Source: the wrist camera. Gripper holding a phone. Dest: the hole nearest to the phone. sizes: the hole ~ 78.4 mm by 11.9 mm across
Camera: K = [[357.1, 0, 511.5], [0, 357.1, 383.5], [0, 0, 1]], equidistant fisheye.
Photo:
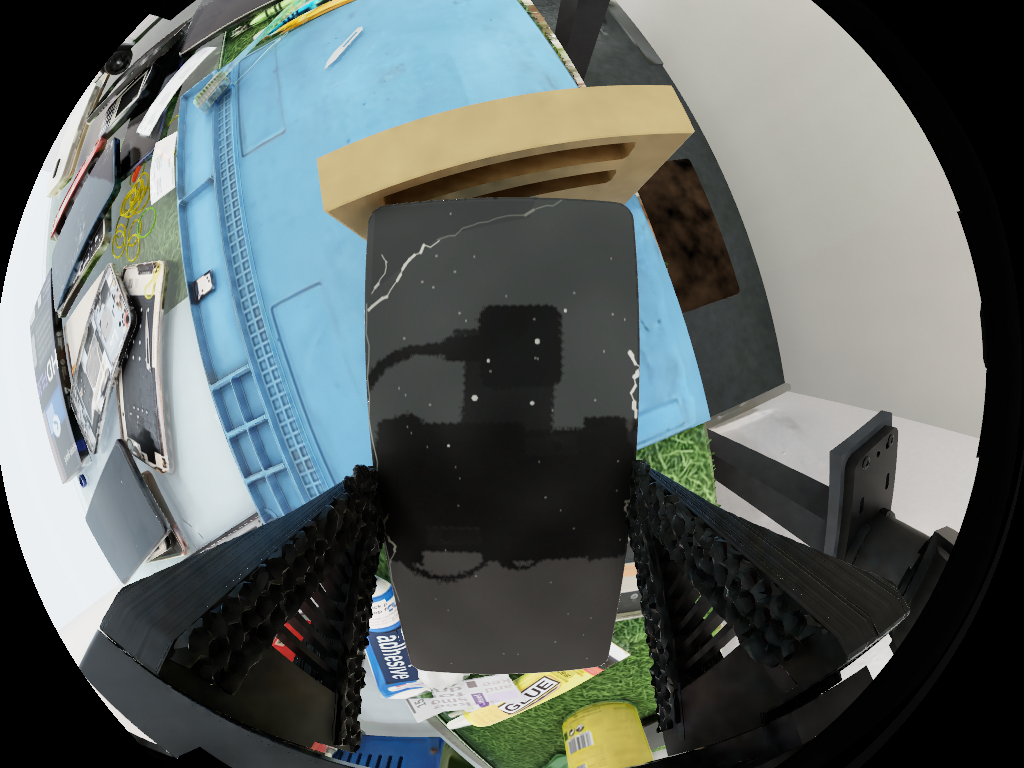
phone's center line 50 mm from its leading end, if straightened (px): (549, 373)
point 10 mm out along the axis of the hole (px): (520, 198)
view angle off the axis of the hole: 64°
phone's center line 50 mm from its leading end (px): (502, 380)
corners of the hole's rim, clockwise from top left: (376, 199), (638, 141), (626, 158), (388, 213)

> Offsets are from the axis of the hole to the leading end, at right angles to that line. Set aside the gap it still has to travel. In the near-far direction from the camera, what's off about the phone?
It's too near the camera.

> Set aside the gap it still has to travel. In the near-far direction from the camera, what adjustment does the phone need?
Move it farther from the camera.
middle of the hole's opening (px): (511, 169)

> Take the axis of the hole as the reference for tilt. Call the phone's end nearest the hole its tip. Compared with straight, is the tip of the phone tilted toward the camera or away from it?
The tip is tilted 3° away from the camera.
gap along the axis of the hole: 1.0 cm
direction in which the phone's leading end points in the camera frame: [-0.01, -1.00, -0.10]
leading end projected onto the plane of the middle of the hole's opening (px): (491, 170)
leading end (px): (500, 201)

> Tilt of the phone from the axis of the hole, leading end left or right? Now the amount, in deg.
right, 14°

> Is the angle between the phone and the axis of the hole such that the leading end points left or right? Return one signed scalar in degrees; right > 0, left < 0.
14
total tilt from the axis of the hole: 15°
